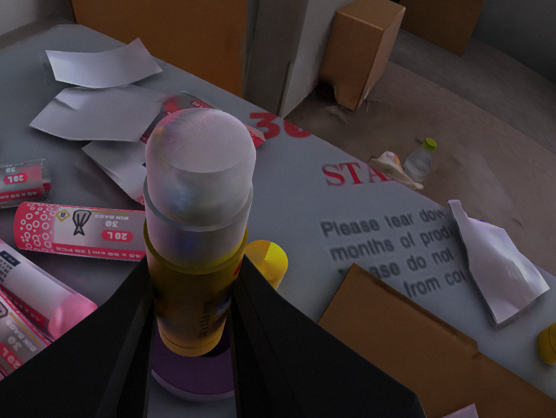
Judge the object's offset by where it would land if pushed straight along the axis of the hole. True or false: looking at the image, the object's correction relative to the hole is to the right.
True
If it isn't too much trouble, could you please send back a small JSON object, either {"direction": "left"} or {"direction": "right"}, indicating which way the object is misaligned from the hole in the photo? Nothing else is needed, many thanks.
{"direction": "left"}
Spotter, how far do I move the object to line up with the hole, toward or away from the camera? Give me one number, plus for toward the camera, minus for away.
-8.6 mm
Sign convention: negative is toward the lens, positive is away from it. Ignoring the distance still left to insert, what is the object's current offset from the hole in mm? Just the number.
-8.6
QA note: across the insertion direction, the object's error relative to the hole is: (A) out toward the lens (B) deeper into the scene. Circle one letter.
A
